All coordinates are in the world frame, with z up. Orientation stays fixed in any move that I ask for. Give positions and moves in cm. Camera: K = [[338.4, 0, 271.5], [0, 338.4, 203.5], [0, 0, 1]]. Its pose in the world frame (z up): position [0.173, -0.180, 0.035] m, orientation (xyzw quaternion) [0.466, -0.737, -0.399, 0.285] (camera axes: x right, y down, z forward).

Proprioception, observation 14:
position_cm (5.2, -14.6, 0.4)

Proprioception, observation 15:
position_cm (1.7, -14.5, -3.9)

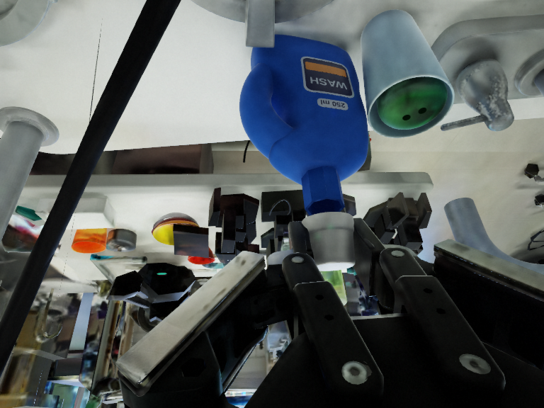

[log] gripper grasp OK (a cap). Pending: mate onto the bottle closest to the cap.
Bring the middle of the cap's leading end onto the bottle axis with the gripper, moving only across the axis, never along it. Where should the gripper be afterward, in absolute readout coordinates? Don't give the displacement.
(1.7, -14.5, -3.9)
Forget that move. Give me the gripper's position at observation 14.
(5.2, -14.6, 0.4)
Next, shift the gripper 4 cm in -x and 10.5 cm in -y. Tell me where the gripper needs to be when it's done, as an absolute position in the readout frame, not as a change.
(-2.3, -25.0, -3.9)
